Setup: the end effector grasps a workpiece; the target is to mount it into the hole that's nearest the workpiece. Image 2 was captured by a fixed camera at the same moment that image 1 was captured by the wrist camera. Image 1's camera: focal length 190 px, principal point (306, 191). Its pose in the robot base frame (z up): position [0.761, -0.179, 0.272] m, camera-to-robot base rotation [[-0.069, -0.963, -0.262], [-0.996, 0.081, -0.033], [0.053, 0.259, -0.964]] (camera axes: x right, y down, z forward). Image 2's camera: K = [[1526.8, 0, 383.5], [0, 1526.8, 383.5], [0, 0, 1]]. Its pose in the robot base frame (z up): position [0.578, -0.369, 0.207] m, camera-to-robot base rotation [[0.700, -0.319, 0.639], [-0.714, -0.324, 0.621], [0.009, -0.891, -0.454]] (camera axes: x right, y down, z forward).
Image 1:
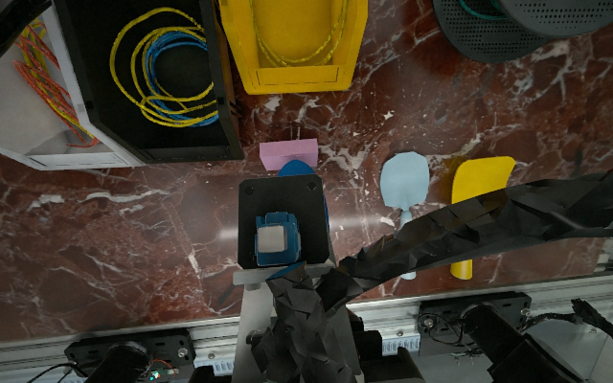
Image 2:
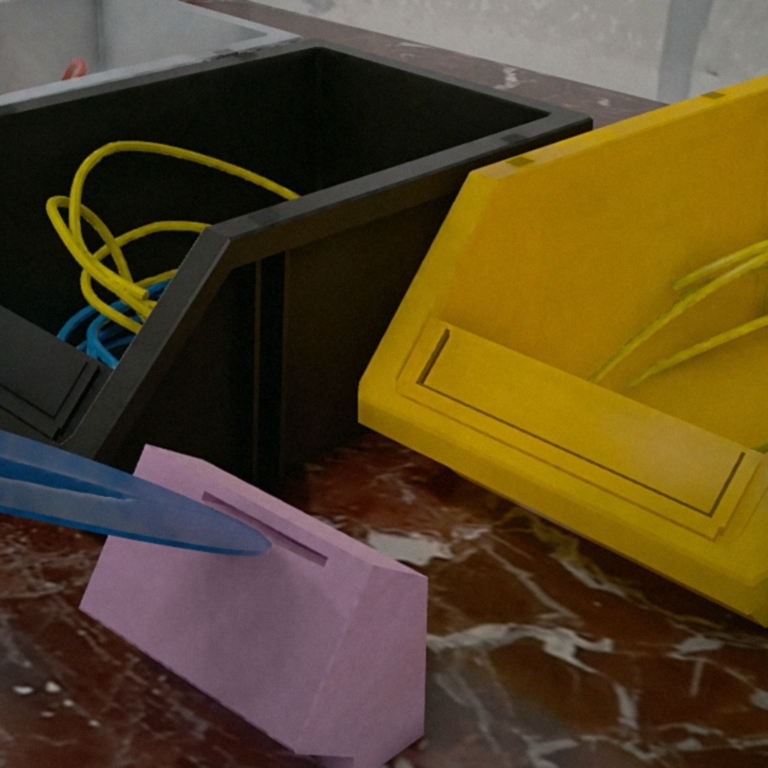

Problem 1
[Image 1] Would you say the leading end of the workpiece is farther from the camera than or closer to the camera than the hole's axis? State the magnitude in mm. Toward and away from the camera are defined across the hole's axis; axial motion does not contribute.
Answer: 0.2 mm farther

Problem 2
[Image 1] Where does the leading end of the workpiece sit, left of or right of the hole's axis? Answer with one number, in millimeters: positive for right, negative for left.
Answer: 0.6
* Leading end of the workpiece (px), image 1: (295, 159)
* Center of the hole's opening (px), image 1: (294, 156)
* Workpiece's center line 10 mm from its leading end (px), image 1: (295, 167)
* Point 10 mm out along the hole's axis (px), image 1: (294, 163)
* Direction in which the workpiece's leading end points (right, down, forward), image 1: [-0.08, -0.94, 0.32]
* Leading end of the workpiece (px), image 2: (247, 527)
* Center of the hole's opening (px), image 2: (261, 529)
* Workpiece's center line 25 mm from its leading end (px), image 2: (156, 505)
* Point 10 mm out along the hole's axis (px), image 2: (227, 521)
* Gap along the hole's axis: 4.8 mm
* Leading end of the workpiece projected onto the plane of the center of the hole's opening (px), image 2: (262, 531)
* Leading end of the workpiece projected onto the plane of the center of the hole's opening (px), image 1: (294, 156)

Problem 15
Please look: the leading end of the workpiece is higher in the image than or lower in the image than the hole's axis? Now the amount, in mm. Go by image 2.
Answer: 0.3 mm lower

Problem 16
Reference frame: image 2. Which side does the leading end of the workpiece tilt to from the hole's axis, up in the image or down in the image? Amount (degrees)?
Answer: 1° down
